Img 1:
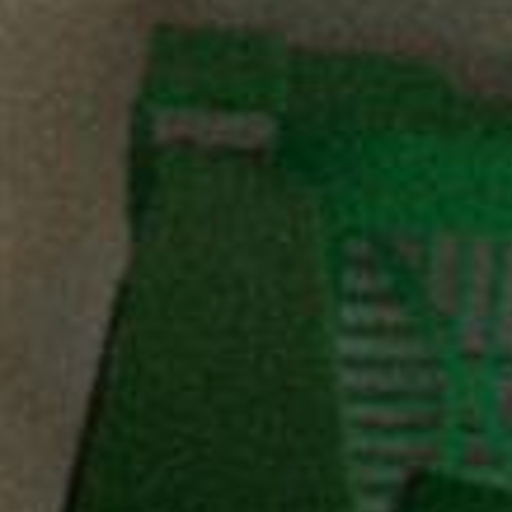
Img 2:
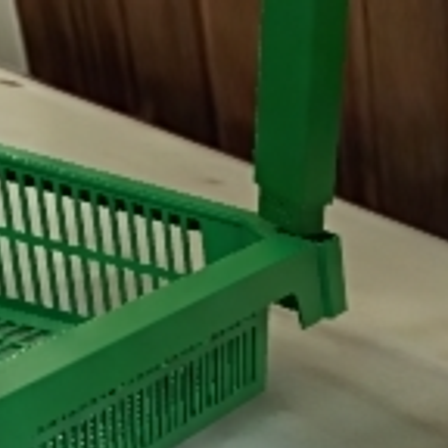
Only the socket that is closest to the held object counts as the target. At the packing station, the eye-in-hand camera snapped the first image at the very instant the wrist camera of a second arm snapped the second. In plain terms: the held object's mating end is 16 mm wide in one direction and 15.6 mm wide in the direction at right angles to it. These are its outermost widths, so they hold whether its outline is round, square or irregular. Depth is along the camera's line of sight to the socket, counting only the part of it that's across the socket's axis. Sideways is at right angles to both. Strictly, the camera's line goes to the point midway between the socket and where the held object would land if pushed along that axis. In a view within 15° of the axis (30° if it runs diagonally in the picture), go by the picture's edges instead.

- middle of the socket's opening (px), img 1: (206, 170)
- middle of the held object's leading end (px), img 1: (220, 212)
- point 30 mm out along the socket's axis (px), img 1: (196, 288)
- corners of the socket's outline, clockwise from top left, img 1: (142, 105), (277, 113), (268, 234), (136, 226)
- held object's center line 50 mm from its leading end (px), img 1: (211, 351)
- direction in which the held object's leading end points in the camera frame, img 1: [0.02, -0.13, 0.99]
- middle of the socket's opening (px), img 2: (305, 232)
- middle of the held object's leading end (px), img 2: (289, 224)
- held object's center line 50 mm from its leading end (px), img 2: (299, 76)
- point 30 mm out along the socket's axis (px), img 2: (294, 140)
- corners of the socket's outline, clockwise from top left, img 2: (273, 230), (291, 222), (337, 234), (319, 242)
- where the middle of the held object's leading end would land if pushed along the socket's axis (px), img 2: (290, 230)
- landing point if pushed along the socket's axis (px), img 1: (221, 204)
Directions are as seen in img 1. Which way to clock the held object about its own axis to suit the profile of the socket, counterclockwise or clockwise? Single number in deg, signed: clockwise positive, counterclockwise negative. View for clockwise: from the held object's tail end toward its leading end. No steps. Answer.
-14
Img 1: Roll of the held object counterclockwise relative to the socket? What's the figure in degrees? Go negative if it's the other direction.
-14
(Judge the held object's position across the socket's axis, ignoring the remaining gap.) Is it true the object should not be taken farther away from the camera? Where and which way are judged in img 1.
Yes
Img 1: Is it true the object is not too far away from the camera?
No
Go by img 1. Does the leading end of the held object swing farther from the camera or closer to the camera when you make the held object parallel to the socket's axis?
closer
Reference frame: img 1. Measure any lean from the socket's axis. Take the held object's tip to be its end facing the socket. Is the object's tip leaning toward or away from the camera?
It's leaning away from the camera.
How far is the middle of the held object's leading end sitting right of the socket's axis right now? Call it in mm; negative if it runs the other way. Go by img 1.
2
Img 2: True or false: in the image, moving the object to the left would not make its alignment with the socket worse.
False
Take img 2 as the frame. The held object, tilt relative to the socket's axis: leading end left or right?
left
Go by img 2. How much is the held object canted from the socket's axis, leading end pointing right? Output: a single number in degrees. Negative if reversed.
-10
